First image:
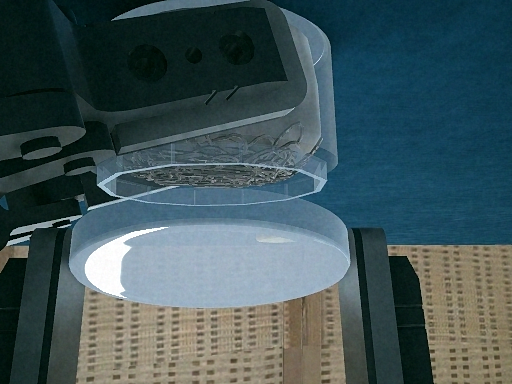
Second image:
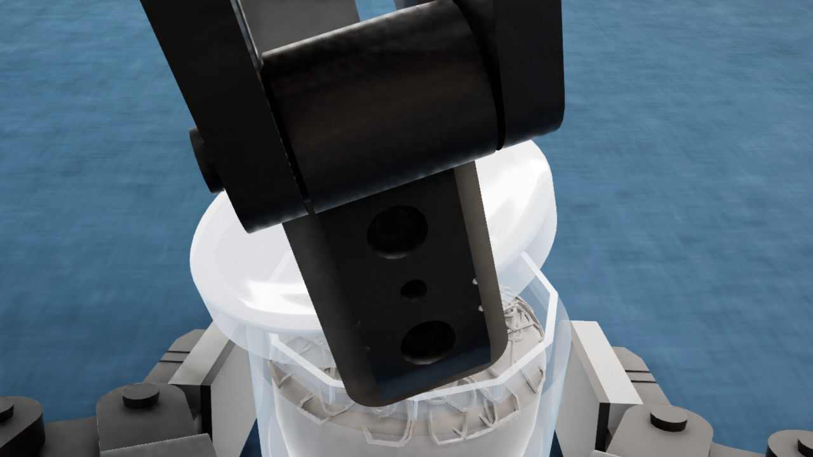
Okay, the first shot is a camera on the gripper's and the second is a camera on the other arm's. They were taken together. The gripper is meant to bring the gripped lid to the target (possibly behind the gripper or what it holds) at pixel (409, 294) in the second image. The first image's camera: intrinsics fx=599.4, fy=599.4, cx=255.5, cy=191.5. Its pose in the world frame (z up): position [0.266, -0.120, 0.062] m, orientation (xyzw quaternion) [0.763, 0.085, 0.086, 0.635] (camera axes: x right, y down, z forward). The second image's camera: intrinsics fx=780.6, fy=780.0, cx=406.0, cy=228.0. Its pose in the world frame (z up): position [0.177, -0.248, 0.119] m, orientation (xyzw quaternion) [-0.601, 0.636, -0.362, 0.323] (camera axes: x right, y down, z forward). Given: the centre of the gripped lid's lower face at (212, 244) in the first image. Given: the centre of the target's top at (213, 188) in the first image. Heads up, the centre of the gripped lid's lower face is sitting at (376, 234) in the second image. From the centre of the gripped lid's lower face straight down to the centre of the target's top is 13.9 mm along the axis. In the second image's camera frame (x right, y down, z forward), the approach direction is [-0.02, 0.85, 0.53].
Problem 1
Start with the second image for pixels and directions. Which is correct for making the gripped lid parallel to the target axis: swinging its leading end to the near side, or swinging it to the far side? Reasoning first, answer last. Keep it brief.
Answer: Leading end at (376, 234)
10 mm back along its center line: (361, 185)
If it were straight, that would be at (376, 181)
The difference has a component of 2.1 px to the near side
At about 2.99 px/mm, that's 2.1 / 2.99 = 0.7 mm
Its tail end leans asin(0.7 / 10) = 4° that way, so its leading end points to the far side
Answer: Near side
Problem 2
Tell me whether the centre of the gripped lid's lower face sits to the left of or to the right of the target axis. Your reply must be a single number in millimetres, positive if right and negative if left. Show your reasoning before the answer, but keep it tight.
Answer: Leading end at (376, 234), target at (409, 294)
Gap along the axis ≈ 13.9 mm
Pushed straight on, it lands at (376, 300)
Its miss has a component of 33.1 px left
Scale that way ≈ 5.59 px/mm
Offset = 33.1 / 5.59 = 5.9 mm
Answer: -5.9
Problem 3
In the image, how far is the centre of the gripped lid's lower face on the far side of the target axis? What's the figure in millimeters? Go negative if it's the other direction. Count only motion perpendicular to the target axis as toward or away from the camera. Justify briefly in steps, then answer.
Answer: The second image: leading end at (376, 234), target at (409, 294)
The first image: leading end at (212, 244), target at (213, 188)
Let g be the gap along the axis, d the offset away from the second image's camera, and s the offset to the right in the second image
s ≈ -5.9 mm
In the second image it looks 9.9 mm out along the axis: 0.8 g + 0.6 d + 0.02 s = 9.9
In the first image it looks -0.5 mm across the axis (right is positive): 0.97 d - 0.24 s = -0.5
Solving: g = 14.0 mm, d = -2.0 mm
Answer: -2.0
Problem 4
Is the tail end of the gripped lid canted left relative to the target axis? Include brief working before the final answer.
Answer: Leading end at (376, 234)
10 mm back along its center line: (361, 185)
If it were straight, that would be at (376, 181)
The difference has a component of 14.8 px left
At about 6.21 px/mm, that's 14.8 / 6.21 = 2.4 mm
Its tail end leans asin(2.4 / 10) = 14° that way, so its leading end points right
Answer: Yes
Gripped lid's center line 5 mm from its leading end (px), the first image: (212, 266)
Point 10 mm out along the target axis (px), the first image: (214, 230)
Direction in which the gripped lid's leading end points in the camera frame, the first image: [-0.03, -0.91, 0.42]
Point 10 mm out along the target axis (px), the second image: (410, 247)
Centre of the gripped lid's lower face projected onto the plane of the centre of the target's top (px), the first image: (211, 183)
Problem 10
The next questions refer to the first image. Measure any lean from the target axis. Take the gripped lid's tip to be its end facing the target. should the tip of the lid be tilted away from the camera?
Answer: no
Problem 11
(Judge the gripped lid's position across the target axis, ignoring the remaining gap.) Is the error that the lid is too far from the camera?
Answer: No
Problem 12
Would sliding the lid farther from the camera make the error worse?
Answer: No
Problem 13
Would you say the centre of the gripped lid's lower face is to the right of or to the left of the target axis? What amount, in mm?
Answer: Left, 0.5 mm
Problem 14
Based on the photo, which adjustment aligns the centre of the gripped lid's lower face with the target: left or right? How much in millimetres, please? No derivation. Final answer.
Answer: Right, 0.5 mm
